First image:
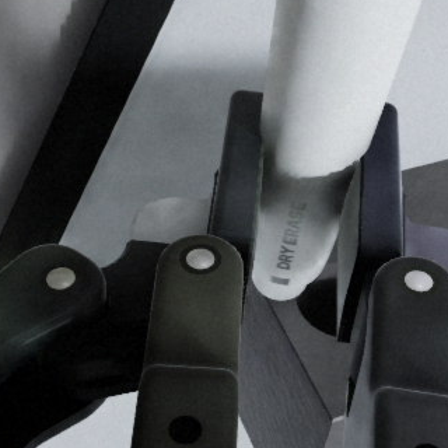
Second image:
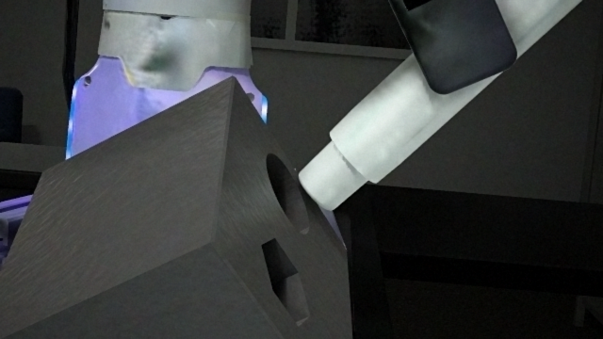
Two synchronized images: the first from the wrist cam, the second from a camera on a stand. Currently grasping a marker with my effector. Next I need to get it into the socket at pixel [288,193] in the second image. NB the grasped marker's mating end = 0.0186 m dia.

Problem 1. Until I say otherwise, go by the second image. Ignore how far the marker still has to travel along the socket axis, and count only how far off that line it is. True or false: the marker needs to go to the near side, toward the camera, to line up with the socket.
True

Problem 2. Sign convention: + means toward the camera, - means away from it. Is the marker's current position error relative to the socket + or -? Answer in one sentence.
The error is -.

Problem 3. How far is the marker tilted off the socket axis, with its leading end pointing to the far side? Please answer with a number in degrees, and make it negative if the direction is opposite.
0.2

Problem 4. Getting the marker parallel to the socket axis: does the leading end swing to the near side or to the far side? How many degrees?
Near side, 0.2°
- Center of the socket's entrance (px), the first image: [343, 299]
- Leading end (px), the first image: [279, 275]
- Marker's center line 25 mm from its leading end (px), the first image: [290, 229]
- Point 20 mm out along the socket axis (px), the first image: [358, 242]
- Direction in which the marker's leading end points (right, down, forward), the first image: [-0.02, 0.41, 0.91]
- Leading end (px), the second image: [314, 193]
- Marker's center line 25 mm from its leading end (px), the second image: [384, 128]
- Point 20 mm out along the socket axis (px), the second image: [360, 159]
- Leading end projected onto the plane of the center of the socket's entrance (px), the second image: [306, 196]
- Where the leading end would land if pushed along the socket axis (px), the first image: [278, 280]

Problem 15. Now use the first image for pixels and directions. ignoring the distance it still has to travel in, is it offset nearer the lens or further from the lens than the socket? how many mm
further from the lens, 1.0 mm

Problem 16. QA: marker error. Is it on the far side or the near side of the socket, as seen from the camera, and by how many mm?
Far side, 1.0 mm
